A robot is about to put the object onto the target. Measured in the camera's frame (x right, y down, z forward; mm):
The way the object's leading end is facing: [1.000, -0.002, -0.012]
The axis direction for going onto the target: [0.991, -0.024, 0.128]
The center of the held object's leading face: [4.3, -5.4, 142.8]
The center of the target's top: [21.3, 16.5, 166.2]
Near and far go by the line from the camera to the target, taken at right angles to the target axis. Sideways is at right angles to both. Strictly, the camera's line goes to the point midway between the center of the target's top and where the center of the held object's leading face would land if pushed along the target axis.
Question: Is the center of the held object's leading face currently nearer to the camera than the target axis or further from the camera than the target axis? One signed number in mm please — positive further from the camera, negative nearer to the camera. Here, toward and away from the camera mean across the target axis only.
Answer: -21.9
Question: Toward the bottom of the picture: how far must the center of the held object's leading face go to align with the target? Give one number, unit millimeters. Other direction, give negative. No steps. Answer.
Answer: 21.4
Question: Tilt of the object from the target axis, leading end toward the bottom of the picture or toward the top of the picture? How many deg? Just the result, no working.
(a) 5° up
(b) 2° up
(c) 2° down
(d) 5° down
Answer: c
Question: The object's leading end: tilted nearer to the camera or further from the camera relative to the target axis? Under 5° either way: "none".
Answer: nearer
